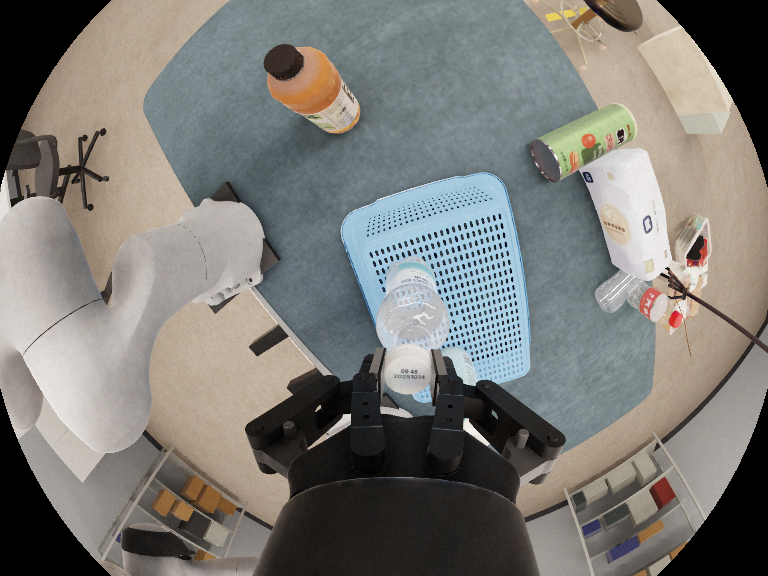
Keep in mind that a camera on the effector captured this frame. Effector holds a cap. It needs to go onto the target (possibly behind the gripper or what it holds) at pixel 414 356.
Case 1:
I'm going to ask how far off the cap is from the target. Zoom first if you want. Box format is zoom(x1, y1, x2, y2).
zoom(360, 320, 460, 420)
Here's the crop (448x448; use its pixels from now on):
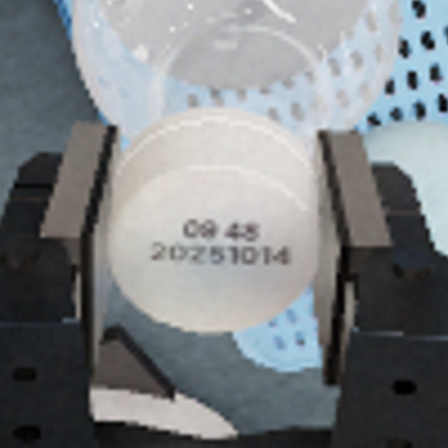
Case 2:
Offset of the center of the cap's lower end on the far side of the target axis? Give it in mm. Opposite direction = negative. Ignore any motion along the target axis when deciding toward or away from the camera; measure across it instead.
-0.4
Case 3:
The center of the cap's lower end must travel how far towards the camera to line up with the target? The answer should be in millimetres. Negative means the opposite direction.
-0.4
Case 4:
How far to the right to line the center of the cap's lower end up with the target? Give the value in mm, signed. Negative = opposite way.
4.2
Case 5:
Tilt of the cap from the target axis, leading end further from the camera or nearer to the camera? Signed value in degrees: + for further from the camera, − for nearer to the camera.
3
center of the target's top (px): (242, 162)
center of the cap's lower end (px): (214, 195)
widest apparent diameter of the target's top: 165 px
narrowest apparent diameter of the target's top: 132 px
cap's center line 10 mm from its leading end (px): (213, 236)
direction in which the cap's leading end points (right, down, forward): [0.08, -0.32, 0.94]
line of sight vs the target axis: 36°
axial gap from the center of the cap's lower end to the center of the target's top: 8.7 mm
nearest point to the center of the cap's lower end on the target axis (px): (243, 197)
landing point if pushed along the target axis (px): (214, 161)
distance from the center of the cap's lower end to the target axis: 4.3 mm
